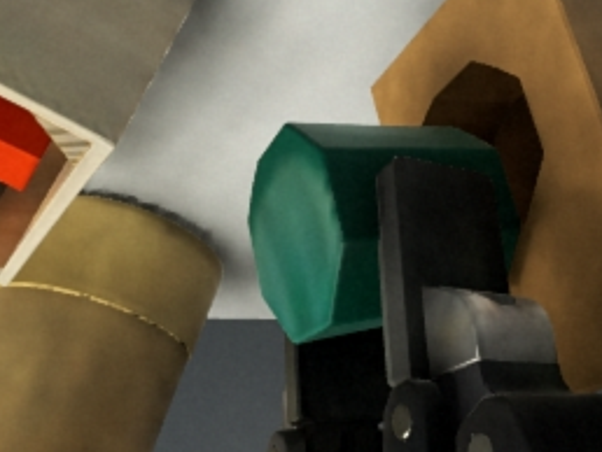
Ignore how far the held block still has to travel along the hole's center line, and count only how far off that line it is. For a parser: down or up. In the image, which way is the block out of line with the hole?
down
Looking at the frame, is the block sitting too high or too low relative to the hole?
Too low
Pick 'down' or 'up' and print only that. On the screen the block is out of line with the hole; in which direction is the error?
down
